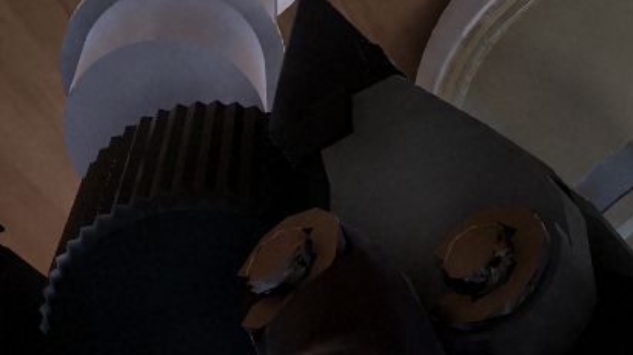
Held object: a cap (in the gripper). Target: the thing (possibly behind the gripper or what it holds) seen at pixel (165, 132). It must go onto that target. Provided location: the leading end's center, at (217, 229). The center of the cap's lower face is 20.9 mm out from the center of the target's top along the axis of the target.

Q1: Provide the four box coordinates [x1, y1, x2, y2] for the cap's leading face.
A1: [74, 99, 361, 345]
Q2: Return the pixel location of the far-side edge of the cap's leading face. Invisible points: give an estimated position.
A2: (206, 344)
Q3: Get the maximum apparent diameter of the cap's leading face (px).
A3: 286
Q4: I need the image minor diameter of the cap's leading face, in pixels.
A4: 244
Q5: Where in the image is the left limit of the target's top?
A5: (61, 124)
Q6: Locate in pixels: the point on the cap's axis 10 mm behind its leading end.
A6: (211, 282)
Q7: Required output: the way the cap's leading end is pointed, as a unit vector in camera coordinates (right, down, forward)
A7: [0.03, -0.40, 0.91]
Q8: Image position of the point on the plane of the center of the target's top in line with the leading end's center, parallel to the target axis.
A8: (220, 135)
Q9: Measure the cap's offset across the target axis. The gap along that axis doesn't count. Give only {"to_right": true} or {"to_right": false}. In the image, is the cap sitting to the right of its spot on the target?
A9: {"to_right": true}
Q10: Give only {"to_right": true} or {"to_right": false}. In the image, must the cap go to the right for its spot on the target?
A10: {"to_right": false}
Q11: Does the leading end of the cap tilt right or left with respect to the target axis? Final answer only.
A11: right
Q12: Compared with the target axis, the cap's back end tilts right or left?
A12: left
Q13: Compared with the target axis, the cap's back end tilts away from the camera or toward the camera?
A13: toward
